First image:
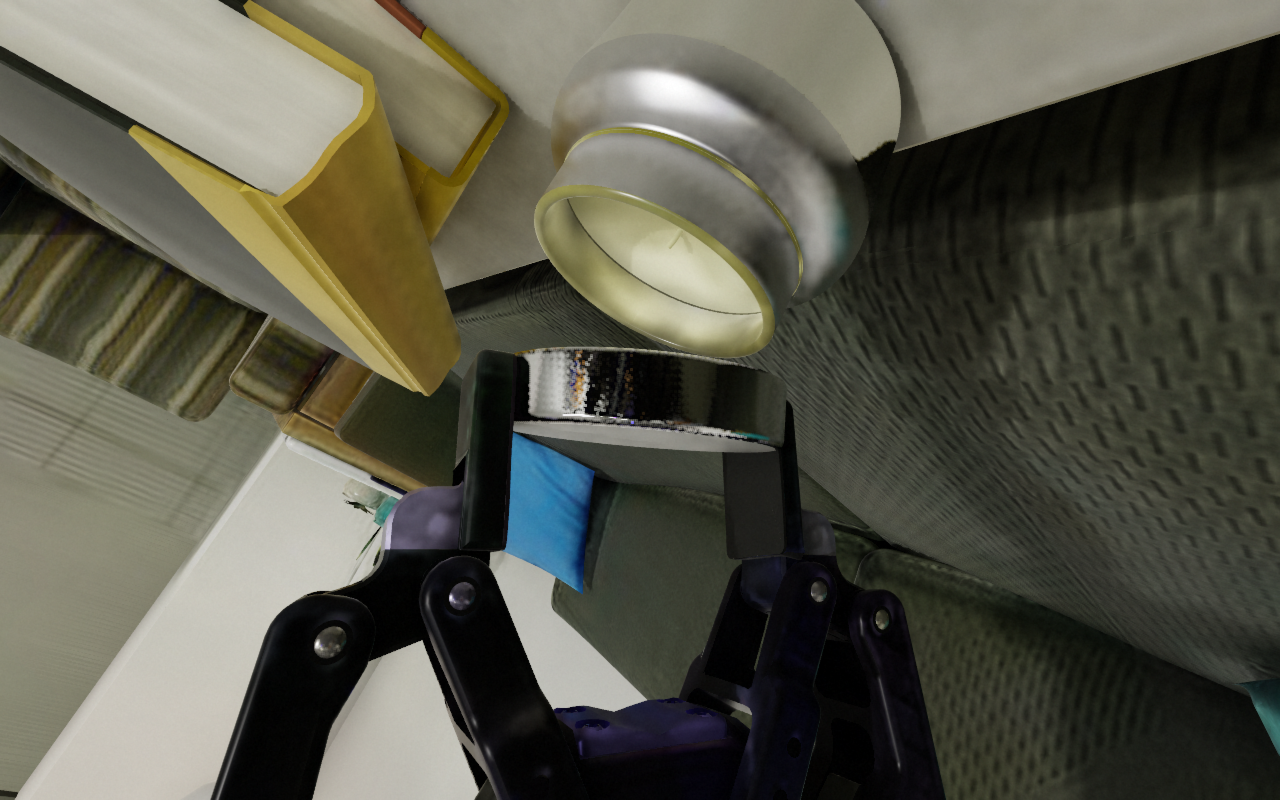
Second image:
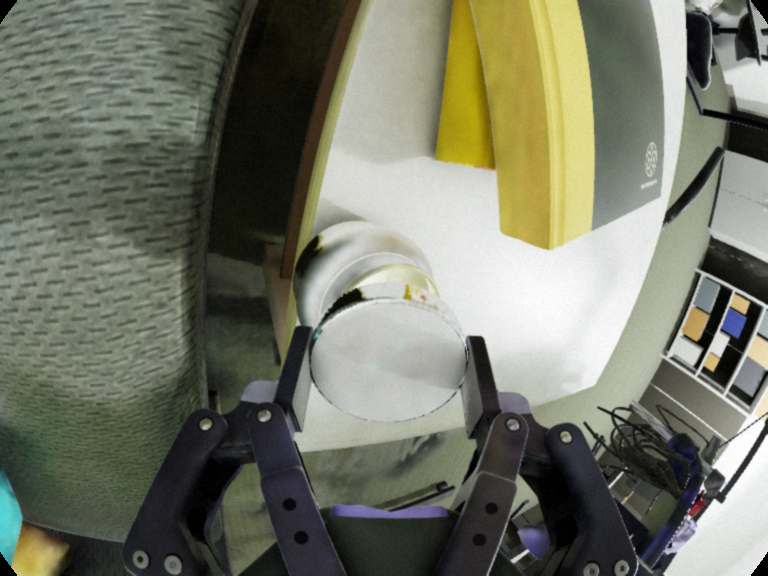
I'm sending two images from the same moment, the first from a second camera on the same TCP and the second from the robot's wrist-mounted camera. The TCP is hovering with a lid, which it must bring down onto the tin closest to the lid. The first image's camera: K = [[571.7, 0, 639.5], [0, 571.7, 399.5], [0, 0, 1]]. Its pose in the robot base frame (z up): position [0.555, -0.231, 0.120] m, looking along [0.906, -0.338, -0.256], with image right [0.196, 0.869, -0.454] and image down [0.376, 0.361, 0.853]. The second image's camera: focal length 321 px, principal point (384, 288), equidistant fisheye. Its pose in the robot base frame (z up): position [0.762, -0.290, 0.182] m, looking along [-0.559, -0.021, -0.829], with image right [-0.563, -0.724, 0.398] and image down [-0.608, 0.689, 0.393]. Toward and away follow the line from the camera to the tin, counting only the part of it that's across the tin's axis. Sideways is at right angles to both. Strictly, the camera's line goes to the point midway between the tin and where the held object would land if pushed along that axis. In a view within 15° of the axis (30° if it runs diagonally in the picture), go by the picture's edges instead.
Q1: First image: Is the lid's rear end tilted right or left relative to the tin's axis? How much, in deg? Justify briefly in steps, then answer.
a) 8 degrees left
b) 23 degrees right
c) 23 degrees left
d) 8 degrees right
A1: Leading end at (643, 379)
10 mm back along its center line: (639, 423)
If it were straight, that would be at (622, 417)
The difference has a component of 17.5 px right
At about 4.44 px/mm, that's 17.5 / 4.44 = 3.9 mm
Its rear end leans asin(3.9 / 10) = 23° that way, so its leading end points left
So: b
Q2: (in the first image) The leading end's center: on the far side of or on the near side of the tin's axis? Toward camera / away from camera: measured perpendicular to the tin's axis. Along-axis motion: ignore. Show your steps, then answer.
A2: The first image: leading end at (643, 379), tin at (648, 287)
The second image: leading end at (388, 350), tin at (390, 324)
Let g be the gap along the axis, d the offset away from the first image's camera, and s the offset to the right in the first image
s ≈ 9.1 mm
In the first image it looks 18.7 mm out along the axis: 0.91 g + 0.42 d - 0.02 s = 18.7
In the second image it looks 7.9 mm out along the axis: 0.64 g - 0.73 d - 0.26 s = 7.9
Solving: g = 19.4 mm, d = 2.9 mm
So: Far side
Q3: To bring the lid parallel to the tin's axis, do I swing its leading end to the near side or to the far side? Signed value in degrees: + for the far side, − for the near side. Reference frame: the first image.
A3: 5
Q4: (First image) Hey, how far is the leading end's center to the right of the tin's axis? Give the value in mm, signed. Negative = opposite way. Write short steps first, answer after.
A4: Leading end at (643, 379), tin at (648, 287)
Gap along the axis ≈ 19.4 mm
Pushed straight on, it lands at (680, 310)
Its miss has a component of 39.1 px right
Scale that way ≈ 4.28 px/mm
Offset = 39.1 / 4.28 = 9.1 mm
So: 9.1
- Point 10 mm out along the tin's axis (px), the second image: (399, 334)
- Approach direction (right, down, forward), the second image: [-0.40, -0.39, 0.83]
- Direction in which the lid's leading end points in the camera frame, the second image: [0.01, -0.44, 0.90]
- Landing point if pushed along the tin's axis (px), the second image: (371, 327)
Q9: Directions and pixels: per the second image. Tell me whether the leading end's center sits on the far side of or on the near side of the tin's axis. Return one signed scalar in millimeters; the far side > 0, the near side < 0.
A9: -5.4
